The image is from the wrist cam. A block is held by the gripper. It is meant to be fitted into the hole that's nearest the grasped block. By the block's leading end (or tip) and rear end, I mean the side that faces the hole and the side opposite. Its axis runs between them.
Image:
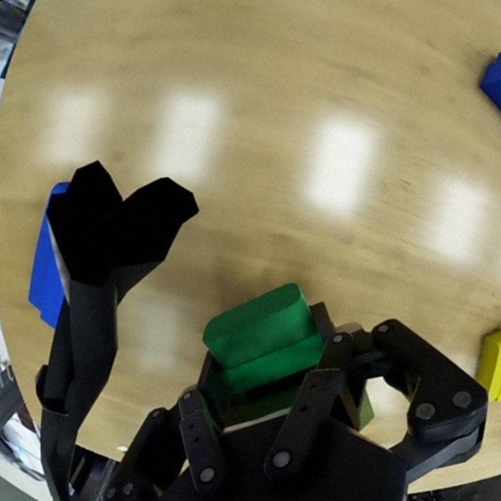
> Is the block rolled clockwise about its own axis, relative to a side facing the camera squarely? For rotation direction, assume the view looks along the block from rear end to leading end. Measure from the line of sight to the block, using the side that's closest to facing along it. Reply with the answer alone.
yes
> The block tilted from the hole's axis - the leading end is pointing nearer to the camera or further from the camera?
further
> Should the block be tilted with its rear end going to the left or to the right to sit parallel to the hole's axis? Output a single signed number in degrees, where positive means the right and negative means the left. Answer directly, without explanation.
2
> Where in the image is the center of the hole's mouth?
(277, 375)
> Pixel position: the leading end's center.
(279, 361)
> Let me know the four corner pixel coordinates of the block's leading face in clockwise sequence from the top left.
(235, 362), (321, 327), (333, 357), (232, 395)
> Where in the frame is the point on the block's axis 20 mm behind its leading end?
(264, 337)
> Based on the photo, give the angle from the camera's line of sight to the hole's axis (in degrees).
55
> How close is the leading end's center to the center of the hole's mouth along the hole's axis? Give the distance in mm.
8.7 mm
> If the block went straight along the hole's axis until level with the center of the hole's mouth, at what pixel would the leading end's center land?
(284, 371)
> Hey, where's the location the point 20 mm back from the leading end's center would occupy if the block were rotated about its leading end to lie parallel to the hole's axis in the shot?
(265, 335)
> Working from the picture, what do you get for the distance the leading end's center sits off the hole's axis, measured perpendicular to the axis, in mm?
5.6
